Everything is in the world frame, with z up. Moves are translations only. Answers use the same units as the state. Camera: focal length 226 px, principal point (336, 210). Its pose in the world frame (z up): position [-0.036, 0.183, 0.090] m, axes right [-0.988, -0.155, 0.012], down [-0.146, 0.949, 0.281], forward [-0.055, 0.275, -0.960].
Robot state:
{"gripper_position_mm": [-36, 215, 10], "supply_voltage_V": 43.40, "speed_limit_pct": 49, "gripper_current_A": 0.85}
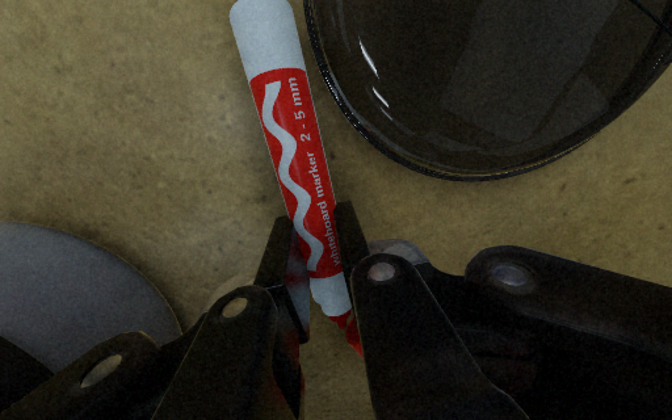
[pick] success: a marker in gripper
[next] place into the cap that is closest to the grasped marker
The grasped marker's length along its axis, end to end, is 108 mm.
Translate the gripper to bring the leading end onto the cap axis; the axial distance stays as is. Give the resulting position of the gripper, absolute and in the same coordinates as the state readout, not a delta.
[-37, 214, 3]

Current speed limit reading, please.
49%
